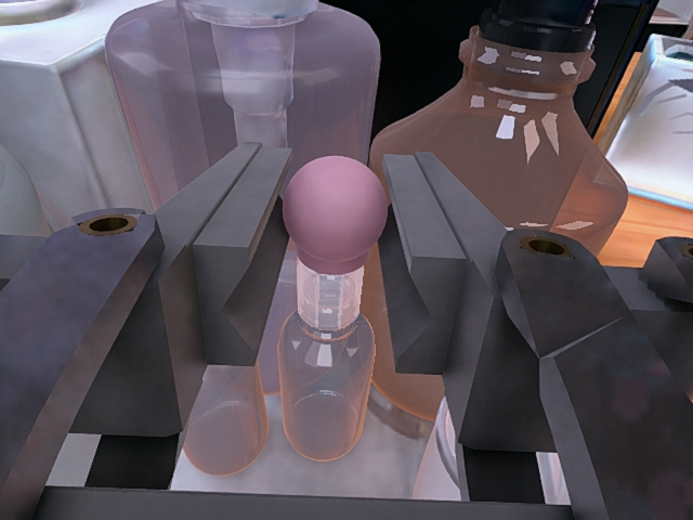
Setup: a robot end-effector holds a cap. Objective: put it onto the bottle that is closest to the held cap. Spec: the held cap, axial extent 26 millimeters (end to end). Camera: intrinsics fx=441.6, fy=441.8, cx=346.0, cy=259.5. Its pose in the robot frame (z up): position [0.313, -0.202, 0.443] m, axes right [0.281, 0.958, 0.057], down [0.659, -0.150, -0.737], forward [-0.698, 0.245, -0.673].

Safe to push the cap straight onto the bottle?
Yes. It's lined up and straight, so slide it straight on.

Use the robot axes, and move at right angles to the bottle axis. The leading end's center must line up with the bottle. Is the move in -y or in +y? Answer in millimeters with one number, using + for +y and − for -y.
-0.4

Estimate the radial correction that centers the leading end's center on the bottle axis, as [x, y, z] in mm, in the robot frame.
[0.0, -0.4, 0.0]

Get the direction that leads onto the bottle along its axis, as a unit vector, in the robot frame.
[0.00, 0.00, -1.00]

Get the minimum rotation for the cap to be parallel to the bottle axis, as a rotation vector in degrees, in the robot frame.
[0, 0, 0]
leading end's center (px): (333, 250)
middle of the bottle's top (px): (331, 255)
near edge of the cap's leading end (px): (331, 275)
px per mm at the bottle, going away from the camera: 2.5
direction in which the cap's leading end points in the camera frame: [-0.06, 0.74, 0.67]
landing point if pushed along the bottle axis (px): (332, 254)
